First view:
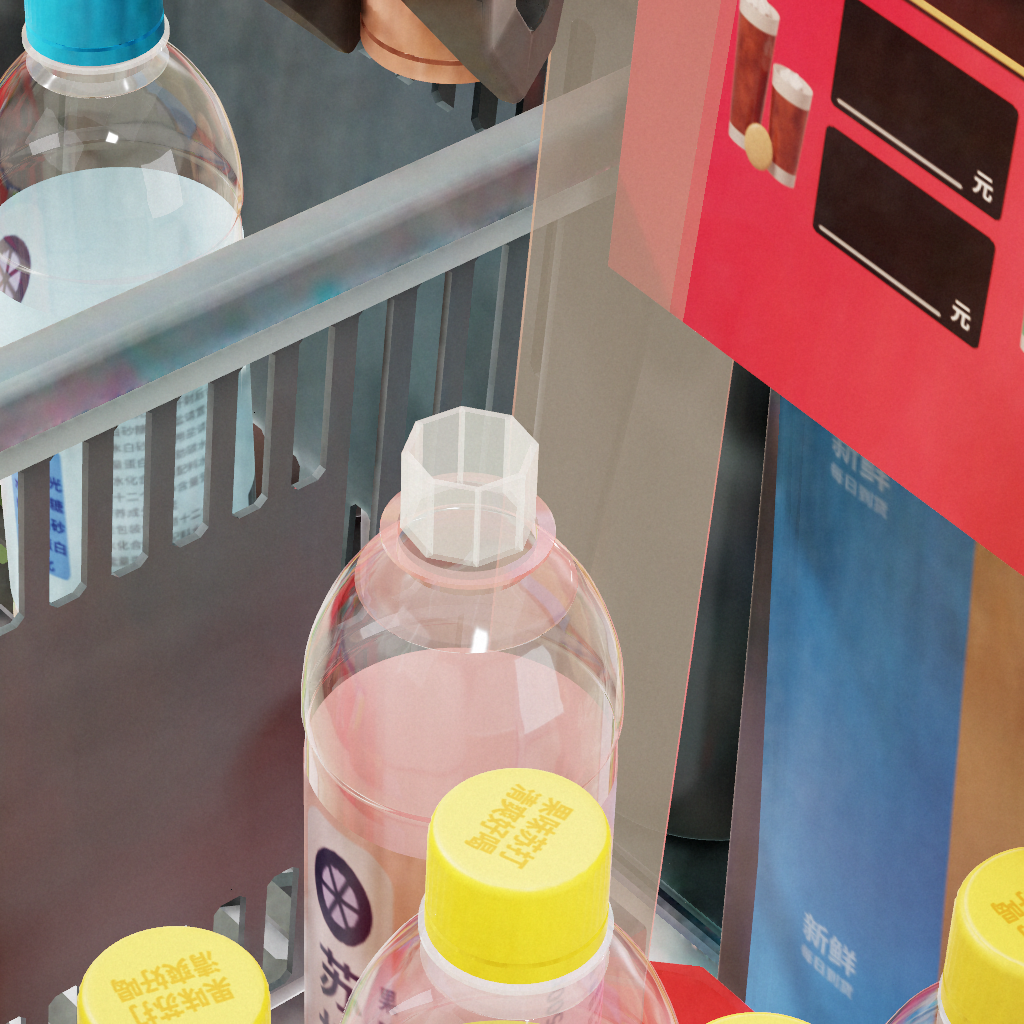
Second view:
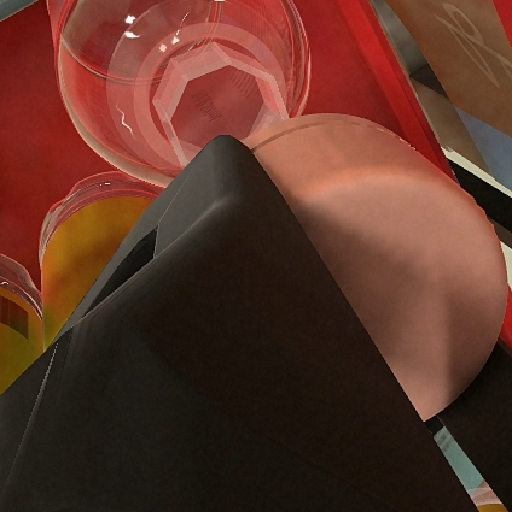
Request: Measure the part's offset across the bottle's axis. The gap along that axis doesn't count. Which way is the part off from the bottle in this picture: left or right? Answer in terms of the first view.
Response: left
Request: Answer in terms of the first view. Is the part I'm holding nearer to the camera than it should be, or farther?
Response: It's farther than it should be.
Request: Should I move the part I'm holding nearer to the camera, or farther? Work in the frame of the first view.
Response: I should move it nearer.
